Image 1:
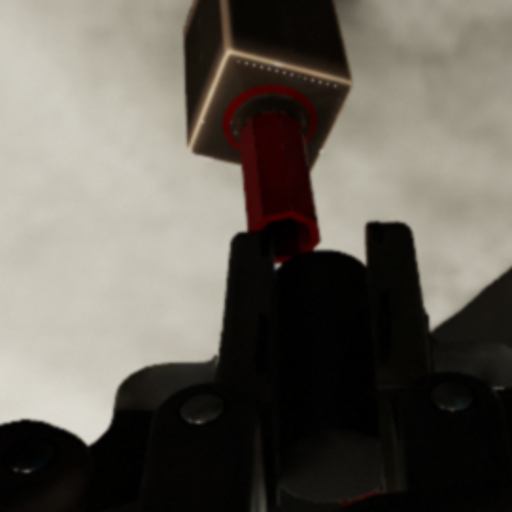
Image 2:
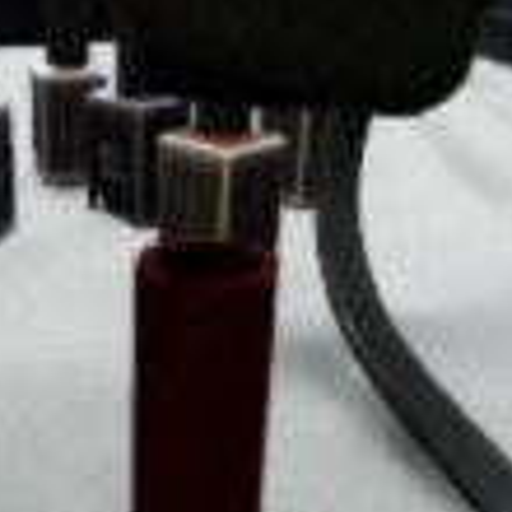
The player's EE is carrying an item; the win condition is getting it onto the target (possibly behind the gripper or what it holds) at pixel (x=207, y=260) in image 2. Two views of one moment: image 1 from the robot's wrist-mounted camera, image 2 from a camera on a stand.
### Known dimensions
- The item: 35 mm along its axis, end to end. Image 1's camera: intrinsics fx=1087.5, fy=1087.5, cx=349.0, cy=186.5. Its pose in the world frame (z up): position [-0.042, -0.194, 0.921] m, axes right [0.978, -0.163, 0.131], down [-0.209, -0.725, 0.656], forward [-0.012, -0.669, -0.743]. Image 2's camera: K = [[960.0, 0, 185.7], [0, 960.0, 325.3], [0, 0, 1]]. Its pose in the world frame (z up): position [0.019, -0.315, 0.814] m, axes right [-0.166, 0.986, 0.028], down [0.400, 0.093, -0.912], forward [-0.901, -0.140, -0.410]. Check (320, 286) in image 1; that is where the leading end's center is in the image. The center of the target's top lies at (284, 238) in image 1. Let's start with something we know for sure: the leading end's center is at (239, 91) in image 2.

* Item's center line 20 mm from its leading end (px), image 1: (328, 383)
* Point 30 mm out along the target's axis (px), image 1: (301, 374)
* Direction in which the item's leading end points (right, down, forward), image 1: [-0.07, -0.64, 0.76]
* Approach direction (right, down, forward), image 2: [-0.03, 0.91, 0.41]
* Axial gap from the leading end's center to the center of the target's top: 15.3 mm
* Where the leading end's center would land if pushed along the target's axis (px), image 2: (229, 285)
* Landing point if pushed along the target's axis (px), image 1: (310, 221)
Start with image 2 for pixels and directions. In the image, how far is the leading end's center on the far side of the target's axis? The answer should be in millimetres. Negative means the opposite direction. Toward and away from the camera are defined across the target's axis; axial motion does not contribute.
-5.4
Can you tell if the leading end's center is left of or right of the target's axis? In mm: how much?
1.9 mm right
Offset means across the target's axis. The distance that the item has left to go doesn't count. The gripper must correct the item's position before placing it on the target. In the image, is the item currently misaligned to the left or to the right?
To the right
